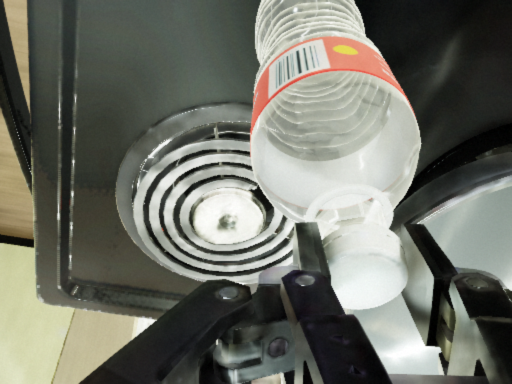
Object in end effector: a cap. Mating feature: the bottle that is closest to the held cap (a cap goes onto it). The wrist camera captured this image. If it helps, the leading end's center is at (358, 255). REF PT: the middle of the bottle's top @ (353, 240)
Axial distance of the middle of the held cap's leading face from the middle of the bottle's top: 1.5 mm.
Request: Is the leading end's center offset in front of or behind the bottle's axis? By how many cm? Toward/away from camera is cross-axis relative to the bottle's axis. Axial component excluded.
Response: behind, 0.55 cm
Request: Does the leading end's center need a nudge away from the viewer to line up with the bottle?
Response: no
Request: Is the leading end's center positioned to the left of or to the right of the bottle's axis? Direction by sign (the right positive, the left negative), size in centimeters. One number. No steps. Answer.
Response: 0.04
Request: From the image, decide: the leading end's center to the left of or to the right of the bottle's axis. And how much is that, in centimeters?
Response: right, 0.04 cm
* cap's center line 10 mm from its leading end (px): (362, 279)
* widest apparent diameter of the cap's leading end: 90 px
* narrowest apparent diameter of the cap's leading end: 60 px
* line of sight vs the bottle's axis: 45 deg
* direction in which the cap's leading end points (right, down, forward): [0.01, -0.63, 0.77]
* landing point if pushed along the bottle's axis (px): (357, 251)
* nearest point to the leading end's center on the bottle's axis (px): (353, 243)
